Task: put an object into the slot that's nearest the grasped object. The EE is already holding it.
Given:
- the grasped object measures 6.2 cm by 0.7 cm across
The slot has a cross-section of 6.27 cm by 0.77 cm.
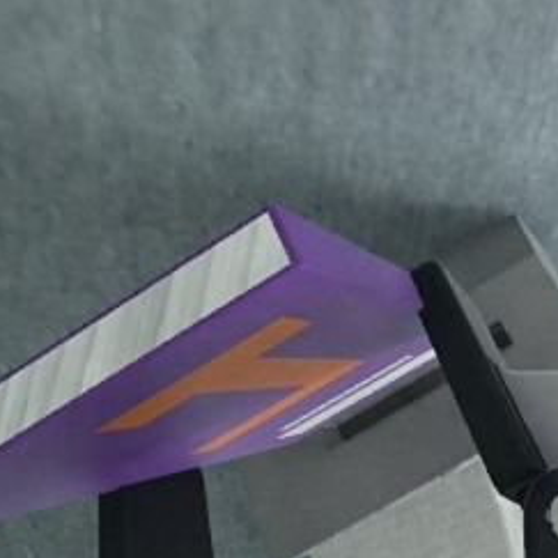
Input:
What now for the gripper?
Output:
Swing the object's tail end 4° toward the top of the picture, pivoting on its leading end. Shift the object 1 mm toward the bottom of the picture and 4 mm to the near side. Then slide it straight in.
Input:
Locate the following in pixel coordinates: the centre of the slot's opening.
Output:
(412, 386)
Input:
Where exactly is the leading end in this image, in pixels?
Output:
(384, 376)
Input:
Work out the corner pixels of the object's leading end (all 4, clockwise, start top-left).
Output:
(284, 418), (477, 307), (490, 330), (294, 442)
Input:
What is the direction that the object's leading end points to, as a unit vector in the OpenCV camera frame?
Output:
[0.29, 0.23, 0.93]
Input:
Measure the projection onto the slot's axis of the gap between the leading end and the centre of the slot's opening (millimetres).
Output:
15
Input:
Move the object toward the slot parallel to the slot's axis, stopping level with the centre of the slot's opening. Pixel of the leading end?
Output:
(401, 379)
